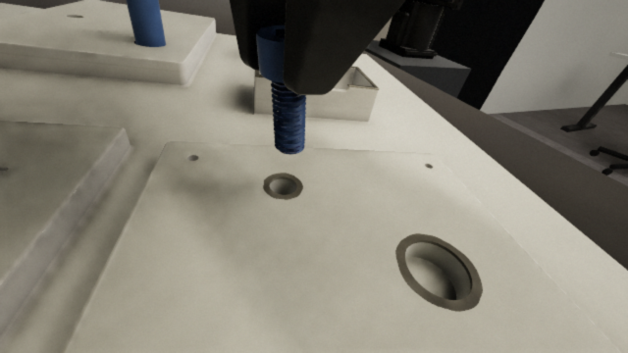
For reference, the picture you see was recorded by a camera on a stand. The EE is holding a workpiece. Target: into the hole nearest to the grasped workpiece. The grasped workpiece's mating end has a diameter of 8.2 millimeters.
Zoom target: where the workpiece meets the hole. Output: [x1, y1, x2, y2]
[190, 50, 360, 220]
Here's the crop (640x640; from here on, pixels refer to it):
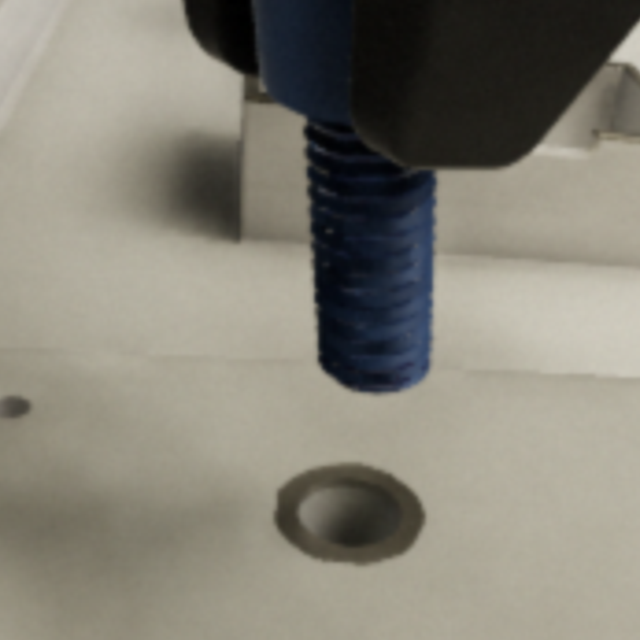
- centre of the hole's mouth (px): (350, 511)
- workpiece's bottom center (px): (375, 362)
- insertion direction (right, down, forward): [-0.16, 0.78, 0.61]
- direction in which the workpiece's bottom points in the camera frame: [-0.05, 0.73, 0.68]
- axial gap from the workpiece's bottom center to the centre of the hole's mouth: 16 mm
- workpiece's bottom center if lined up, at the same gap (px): (369, 350)
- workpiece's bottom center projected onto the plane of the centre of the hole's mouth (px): (355, 524)
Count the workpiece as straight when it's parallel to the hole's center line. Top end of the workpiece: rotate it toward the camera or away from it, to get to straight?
Away
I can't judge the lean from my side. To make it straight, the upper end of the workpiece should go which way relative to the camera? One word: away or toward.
away
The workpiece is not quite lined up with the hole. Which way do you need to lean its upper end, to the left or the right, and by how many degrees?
To the right, 7°
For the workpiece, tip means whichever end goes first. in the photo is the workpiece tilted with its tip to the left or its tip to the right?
right
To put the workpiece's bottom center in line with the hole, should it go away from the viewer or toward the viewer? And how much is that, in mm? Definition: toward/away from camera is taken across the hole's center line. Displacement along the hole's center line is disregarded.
away, 2 mm
